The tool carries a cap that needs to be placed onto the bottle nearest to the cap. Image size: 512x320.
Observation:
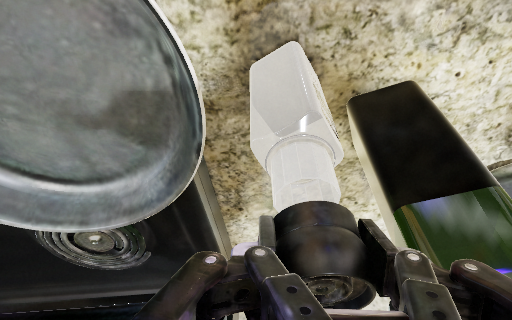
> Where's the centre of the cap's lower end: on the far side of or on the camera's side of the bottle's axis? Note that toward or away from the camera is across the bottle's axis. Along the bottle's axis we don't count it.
Camera's side
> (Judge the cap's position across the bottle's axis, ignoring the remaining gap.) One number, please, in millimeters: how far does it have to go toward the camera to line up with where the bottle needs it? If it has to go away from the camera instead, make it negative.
-2 mm
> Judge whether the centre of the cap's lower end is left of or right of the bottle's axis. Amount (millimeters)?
0 mm
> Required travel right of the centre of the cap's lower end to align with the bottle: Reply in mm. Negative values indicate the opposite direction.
0
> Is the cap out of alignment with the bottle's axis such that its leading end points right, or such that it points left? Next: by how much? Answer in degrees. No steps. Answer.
1 degree right
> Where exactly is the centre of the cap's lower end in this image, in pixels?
(312, 227)
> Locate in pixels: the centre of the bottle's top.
(306, 200)
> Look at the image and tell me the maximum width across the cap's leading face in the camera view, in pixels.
86
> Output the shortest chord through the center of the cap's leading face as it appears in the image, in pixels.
50
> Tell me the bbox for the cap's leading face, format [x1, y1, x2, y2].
[269, 200, 355, 250]
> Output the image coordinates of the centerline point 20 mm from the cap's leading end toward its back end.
(317, 260)
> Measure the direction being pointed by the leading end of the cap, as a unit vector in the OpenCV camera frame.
[0.00, -0.68, 0.74]
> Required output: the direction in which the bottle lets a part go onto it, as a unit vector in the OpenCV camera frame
[-0.02, -0.67, 0.74]
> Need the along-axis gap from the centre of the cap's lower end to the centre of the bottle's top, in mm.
22
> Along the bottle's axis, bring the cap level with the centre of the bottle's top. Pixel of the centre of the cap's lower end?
(306, 197)
